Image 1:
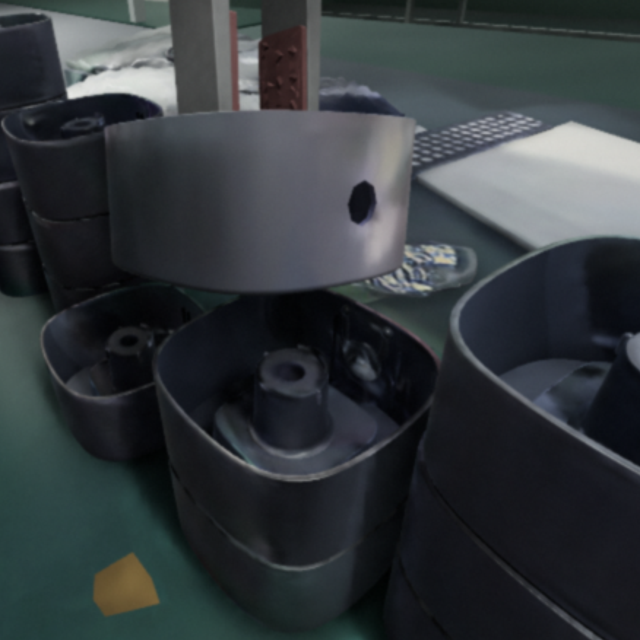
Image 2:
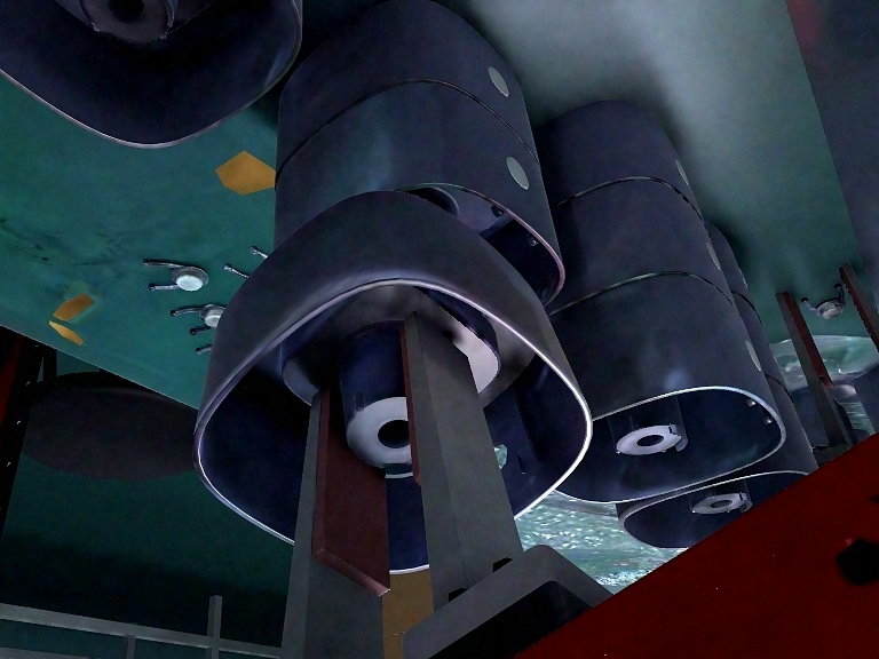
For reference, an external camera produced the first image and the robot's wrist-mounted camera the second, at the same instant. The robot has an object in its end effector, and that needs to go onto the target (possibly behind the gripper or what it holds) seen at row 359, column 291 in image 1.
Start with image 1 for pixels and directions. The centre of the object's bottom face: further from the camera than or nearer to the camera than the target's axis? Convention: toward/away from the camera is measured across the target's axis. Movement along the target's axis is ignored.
Further

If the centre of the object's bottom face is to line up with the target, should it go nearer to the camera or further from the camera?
Nearer

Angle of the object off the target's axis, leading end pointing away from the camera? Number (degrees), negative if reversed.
-20.8

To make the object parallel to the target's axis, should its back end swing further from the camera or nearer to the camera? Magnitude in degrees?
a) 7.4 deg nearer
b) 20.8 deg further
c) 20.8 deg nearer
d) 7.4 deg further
c

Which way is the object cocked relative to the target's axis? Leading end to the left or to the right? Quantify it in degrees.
1.5 deg left

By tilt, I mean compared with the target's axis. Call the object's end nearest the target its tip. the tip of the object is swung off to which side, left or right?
left
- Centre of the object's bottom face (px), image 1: [251, 263]
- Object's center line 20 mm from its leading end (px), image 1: [252, 200]
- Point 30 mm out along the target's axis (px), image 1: [293, 283]
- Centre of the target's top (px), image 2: [421, 288]
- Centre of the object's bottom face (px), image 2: [385, 340]
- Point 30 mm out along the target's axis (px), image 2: [429, 370]
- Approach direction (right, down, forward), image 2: [-0.09, -0.83, 0.55]
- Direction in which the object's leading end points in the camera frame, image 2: [-0.13, -0.58, 0.81]
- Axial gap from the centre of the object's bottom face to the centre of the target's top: 28.3 mm
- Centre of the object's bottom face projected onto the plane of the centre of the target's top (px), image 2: [380, 260]
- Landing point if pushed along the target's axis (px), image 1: [254, 331]

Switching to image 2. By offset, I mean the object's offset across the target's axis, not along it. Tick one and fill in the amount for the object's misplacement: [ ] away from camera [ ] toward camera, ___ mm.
Toward camera, 15.2 mm

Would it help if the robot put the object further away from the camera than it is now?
Yes
